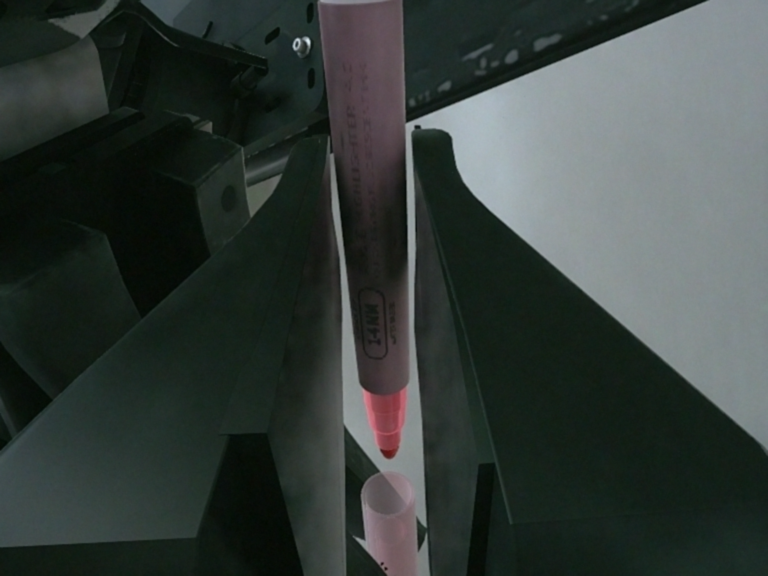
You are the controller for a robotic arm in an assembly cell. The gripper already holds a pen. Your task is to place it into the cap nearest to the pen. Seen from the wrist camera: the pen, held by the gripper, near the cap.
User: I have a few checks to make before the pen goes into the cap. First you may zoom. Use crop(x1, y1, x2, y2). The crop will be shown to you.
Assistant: crop(260, 356, 480, 576)
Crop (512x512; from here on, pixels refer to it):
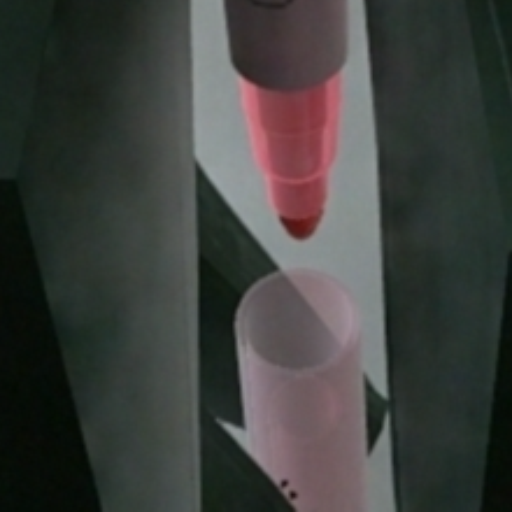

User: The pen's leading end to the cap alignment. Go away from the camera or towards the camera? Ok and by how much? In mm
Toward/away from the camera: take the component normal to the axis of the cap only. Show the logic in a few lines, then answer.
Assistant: Leading end at (300,237), cap at (298,320)
Gap along the axis ≈ 2.9 mm
Pushed straight in, it lands at (301,254)
Its miss has a component of 64.9 px away from the camera
Scale that way ≈ 8.3 px/mm
Offset = 64.9 / 8.3 = 7.8 mm
=> towards, 7.8 mm

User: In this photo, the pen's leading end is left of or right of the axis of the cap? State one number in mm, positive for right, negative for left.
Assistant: +0.7

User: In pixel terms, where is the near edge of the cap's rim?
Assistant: (301,369)

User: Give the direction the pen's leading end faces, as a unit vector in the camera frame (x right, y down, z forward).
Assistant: [0.05, 0.83, 0.56]

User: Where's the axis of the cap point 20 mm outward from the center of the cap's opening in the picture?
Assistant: (289,188)

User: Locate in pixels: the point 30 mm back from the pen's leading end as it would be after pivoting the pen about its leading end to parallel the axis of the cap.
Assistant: (286,26)

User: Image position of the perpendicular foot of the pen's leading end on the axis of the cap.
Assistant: (297,302)

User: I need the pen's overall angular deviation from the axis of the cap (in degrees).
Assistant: 1°
